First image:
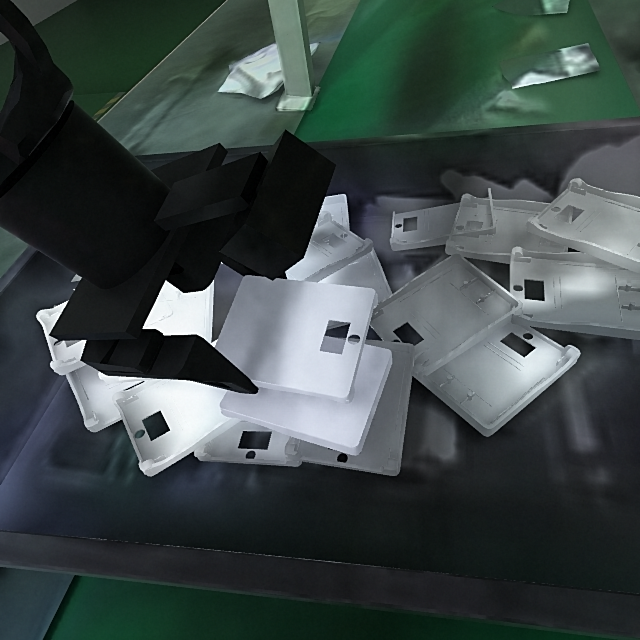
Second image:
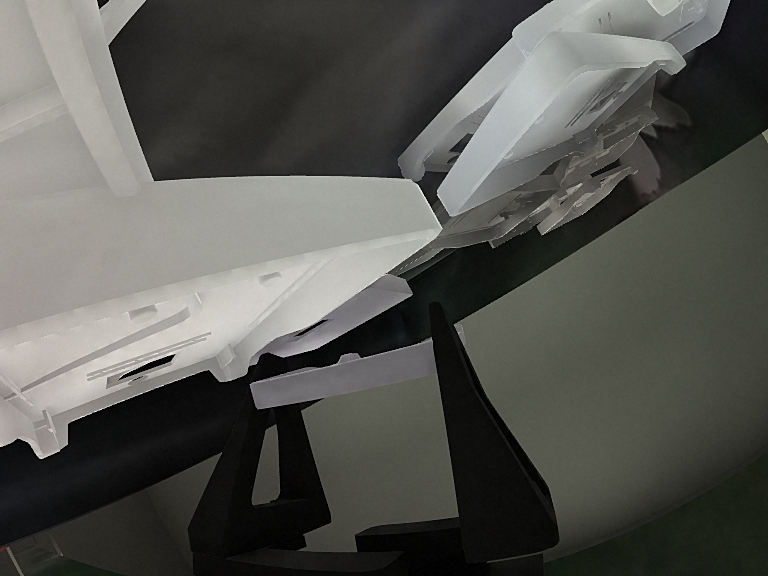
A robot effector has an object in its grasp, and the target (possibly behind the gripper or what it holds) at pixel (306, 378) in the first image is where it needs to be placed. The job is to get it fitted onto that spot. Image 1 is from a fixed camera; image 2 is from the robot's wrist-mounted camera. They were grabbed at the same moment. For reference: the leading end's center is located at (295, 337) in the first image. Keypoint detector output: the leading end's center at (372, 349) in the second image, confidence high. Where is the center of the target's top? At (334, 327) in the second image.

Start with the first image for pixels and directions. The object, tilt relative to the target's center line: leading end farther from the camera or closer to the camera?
Farther
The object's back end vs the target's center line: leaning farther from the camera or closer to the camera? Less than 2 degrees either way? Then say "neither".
Closer
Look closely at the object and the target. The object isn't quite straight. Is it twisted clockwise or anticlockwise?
anticlockwise
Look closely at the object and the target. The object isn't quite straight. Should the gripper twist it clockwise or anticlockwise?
clockwise
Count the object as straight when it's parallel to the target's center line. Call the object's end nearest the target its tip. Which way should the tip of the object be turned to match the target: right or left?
Left
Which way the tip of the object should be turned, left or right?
It should be turned to the left.
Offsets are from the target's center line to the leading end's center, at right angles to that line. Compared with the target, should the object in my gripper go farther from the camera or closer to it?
It should go closer to the camera.
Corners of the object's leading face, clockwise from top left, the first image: (249, 282), (379, 297), (351, 405), (211, 377)
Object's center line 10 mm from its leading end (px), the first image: (290, 329)
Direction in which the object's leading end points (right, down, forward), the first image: [0.24, 0.48, 0.84]
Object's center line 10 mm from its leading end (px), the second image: (378, 372)
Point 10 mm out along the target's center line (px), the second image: (344, 347)
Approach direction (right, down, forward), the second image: [-0.47, -0.87, 0.16]
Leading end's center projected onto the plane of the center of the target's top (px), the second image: (353, 312)
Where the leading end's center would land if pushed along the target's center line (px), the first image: (300, 355)
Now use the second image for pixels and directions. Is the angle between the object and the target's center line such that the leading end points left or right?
Right
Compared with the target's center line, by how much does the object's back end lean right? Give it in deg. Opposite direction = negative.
-13
